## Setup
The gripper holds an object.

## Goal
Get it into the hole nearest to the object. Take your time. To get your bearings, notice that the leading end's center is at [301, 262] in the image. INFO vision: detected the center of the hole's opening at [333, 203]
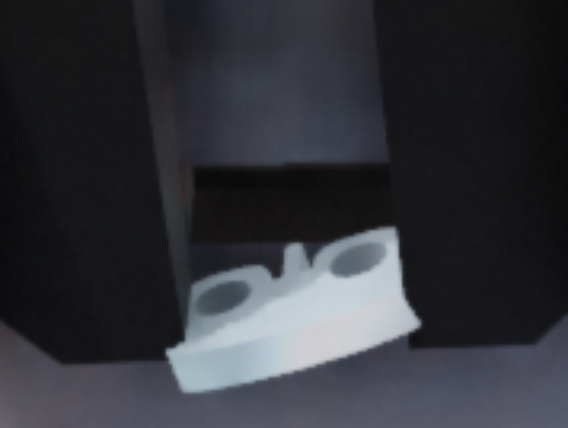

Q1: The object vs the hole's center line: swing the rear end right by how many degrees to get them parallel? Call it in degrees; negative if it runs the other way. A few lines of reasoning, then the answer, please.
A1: Leading end at [301, 262]
10 mm back along its center line: [294, 333]
If it were straight, that would be at [296, 340]
The difference has a component of 2.2 px left
At about 14.24 px/mm, that's 2.2 / 14.24 = 0.2 mm
Its rear end leans asin(0.2 / 10) = 1° that way, so its leading end points right
Answer: 1
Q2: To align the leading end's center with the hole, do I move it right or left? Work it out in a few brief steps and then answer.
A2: Leading end at [301, 262], hole at [333, 203]
Gap along the axis ≈ 8.0 mm
Pushed straight in, it lands at [305, 201]
Its miss has a component of 28.2 px left
Scale that way ≈ 13.73 px/mm
Offset = 28.2 / 13.73 = 2.1 mm
Answer: Right
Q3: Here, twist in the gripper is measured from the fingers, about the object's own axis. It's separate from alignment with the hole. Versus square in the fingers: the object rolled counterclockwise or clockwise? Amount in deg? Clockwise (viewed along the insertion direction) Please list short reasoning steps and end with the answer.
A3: Across its leading end, its midline runs from [211, 287] to [392, 236]
Square in the fingers, that would run from [205, 265] to [397, 258]
So it's rolled about 15° counterclockwise
Answer: 15 degrees counterclockwise
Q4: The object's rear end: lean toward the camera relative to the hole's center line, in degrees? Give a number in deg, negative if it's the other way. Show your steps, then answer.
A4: Leading end at [301, 262]
10 mm back along its center line: [294, 333]
If it were straight, that would be at [296, 340]
The difference has a component of 6.7 px toward the camera
At about 11.78 px/mm, that's 6.7 / 11.78 = 0.6 mm
Its rear end leans asin(0.6 / 10) = 3° that way, so its leading end points away from the camera
Answer: 3
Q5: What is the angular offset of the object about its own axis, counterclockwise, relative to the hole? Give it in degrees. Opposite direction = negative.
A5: 17
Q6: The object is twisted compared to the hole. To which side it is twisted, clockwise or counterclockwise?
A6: Counterclockwise
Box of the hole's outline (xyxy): [184, 162, 481, 243]
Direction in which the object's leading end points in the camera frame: [0.01, -0.55, 0.83]
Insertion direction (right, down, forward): [-0.01, -0.60, 0.80]
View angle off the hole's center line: 33 degrees
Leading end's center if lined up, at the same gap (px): [330, 263]
